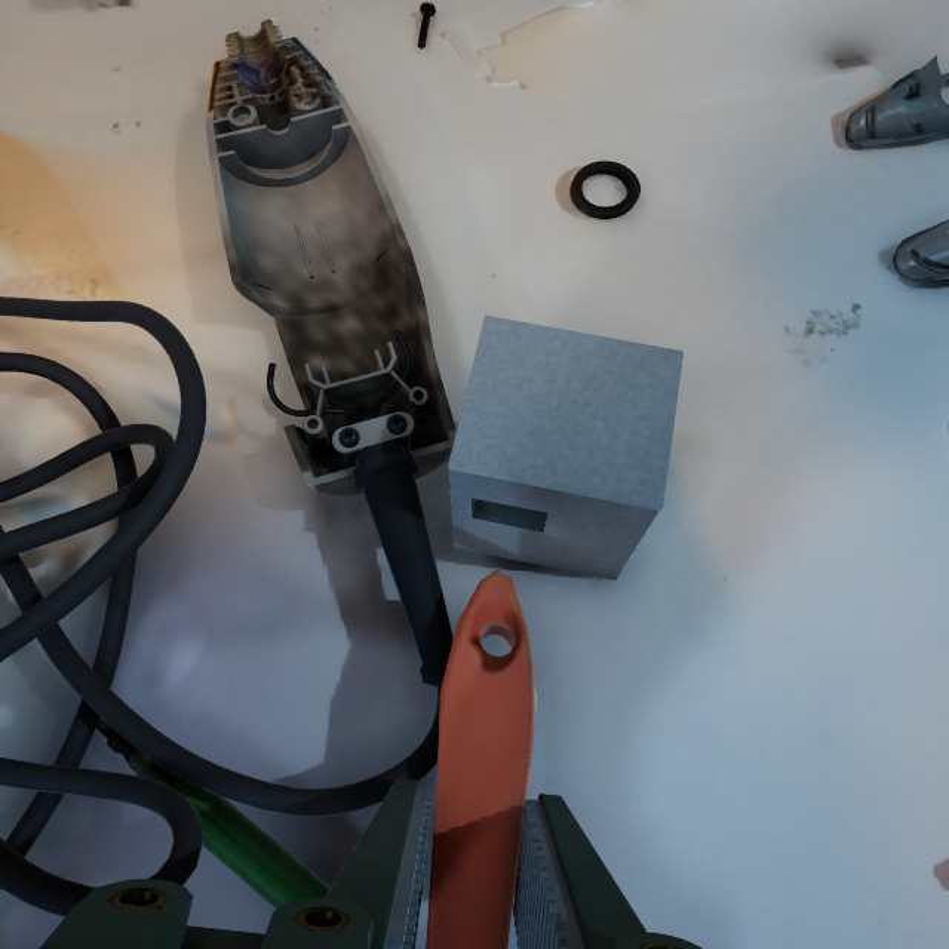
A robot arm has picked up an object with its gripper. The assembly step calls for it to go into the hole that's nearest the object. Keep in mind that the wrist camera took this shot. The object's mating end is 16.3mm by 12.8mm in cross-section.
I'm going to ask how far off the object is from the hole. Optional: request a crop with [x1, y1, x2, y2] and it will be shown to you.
[280, 470, 690, 880]
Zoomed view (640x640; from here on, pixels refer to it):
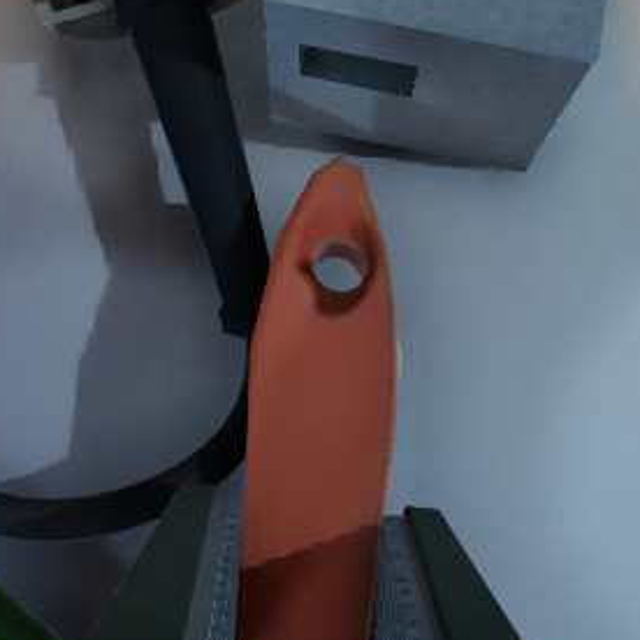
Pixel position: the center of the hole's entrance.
(357, 71)
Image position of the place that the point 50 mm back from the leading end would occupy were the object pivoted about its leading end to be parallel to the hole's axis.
(267, 532)
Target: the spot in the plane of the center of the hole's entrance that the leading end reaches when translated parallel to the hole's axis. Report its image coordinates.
(360, 79)
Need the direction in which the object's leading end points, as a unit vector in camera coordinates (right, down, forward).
[0.13, -0.89, 0.44]
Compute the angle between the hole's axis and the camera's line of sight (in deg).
71°
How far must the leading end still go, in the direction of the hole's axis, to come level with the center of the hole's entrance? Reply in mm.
15 mm
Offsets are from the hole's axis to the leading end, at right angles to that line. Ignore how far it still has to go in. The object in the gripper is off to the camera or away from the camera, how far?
Away from the camera, 3 mm.
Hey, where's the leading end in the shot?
(341, 172)
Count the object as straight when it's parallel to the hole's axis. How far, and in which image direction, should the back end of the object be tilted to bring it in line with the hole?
4° to the left
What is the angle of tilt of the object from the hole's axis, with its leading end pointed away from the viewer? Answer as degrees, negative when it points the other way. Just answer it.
+4
